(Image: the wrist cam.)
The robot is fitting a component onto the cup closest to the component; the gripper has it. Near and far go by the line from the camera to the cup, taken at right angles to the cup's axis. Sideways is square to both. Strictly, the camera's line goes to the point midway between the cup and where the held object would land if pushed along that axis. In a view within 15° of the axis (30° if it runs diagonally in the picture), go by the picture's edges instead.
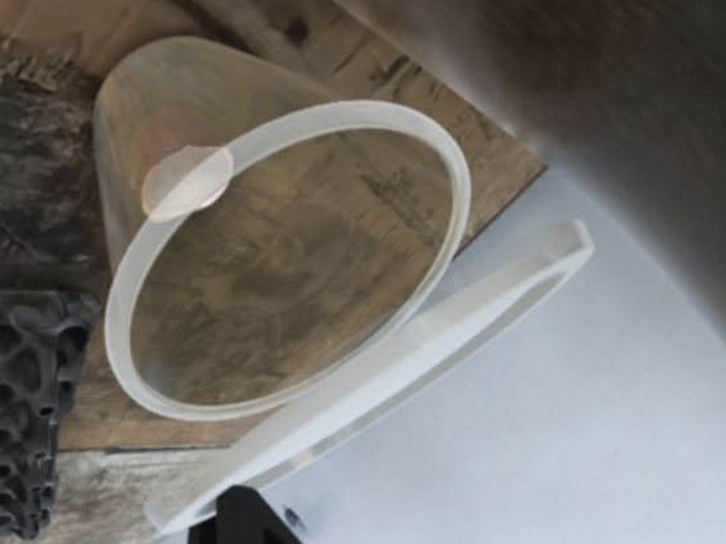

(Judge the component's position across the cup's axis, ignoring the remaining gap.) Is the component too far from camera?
No
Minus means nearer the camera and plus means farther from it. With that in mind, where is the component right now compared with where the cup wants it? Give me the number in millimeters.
-5 mm
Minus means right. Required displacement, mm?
-1 mm
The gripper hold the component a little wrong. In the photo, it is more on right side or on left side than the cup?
Left side
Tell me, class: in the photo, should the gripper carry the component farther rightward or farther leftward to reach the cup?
It should carry it farther rightward.
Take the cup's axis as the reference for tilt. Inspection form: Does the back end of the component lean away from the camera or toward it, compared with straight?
The back end leans 12.0° away from the camera.
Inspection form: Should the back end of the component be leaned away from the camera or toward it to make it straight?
The back end should be leaned 12.0° toward the camera.
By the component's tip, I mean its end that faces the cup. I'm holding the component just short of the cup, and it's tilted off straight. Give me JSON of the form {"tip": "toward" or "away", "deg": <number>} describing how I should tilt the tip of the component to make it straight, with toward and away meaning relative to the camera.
{"tip": "away", "deg": 12.0}
